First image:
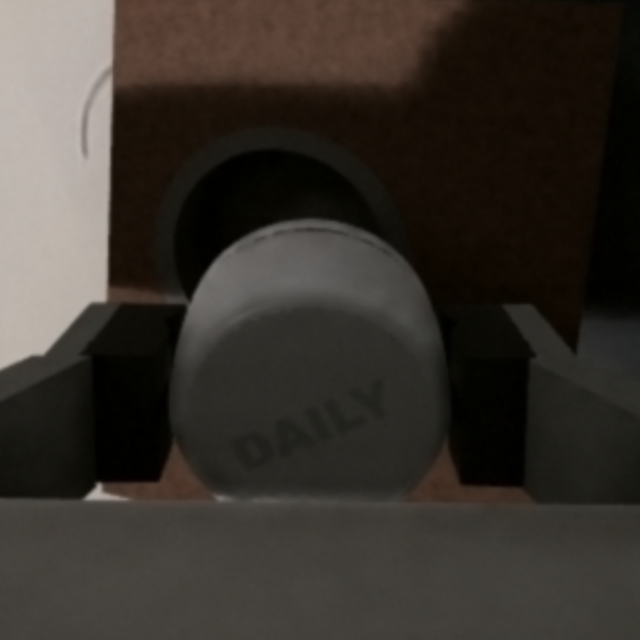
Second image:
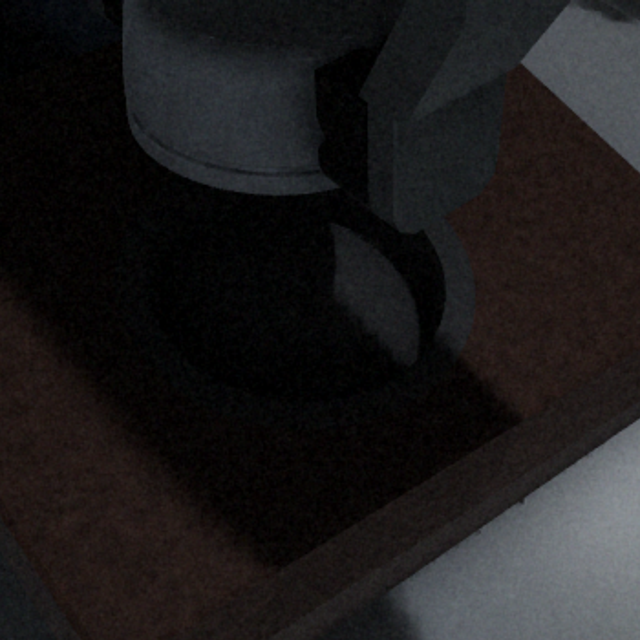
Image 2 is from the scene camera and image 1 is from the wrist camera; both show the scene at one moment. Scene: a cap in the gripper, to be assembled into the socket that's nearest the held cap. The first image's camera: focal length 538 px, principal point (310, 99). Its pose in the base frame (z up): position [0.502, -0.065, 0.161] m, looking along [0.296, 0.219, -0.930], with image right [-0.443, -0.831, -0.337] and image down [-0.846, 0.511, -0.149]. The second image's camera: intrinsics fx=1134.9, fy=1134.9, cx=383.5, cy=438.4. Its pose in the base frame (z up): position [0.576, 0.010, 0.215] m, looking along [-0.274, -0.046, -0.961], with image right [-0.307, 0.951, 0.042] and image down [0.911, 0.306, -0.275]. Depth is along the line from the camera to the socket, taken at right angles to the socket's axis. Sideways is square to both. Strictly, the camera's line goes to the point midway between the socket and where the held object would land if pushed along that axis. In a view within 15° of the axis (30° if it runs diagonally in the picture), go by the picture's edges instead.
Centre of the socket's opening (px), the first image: (275, 257)
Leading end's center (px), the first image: (310, 332)
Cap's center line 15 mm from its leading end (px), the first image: (309, 398)
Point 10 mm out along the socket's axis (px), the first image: (262, 277)
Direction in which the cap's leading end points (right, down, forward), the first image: [0.01, -0.19, 0.98]
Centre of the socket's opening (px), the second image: (298, 276)
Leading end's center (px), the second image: (273, 115)
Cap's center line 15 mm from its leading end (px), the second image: (273, 13)
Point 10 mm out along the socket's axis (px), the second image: (303, 232)
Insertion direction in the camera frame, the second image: [-0.13, 0.53, 0.84]
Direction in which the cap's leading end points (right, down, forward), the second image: [-0.07, 0.69, 0.72]
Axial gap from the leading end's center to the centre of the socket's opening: 22 mm
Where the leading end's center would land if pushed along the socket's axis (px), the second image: (266, 221)
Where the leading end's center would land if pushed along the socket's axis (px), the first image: (331, 276)
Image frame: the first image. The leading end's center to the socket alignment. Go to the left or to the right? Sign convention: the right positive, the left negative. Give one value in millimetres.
-12
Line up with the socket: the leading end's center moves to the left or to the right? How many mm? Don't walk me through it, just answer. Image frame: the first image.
Left, 12 mm
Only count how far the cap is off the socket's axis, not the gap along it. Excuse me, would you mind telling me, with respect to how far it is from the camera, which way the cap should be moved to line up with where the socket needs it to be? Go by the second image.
Nearer the camera
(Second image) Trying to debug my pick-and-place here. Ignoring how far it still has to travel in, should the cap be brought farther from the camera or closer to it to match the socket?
Closer
